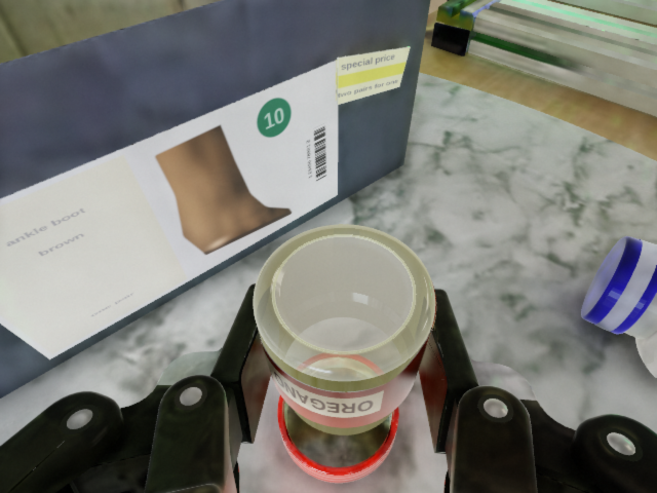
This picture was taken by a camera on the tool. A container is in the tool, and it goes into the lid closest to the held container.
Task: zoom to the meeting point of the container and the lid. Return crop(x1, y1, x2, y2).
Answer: crop(180, 173, 500, 493)
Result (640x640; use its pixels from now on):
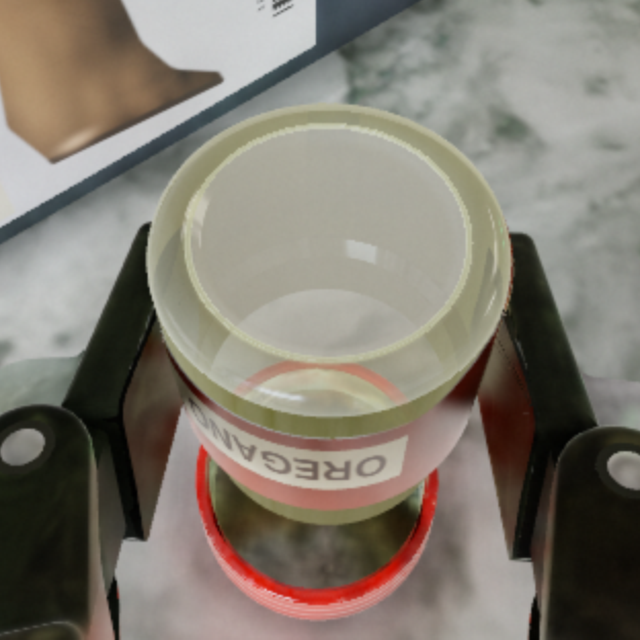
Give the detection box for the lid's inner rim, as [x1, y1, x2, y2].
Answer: [205, 363, 427, 590]
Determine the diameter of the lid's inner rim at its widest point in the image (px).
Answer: 230 px
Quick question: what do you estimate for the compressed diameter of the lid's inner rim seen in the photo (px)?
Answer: 222 px
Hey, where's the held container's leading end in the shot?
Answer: (326, 395)
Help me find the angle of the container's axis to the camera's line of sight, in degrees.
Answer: 23 degrees
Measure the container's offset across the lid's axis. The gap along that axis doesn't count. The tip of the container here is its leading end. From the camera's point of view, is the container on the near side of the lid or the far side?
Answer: The far side.
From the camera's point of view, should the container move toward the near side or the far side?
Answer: Toward the near side.
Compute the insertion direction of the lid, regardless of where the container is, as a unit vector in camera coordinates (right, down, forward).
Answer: [0.02, 0.64, 0.77]
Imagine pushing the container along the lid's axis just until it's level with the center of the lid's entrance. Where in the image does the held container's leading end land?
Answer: (326, 441)
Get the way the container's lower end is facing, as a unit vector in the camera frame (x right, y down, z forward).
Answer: [0.03, 0.64, 0.76]
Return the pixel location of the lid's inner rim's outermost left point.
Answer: (204, 466)
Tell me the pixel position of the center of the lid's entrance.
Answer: (316, 467)
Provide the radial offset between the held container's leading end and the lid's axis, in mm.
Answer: 5.0 mm
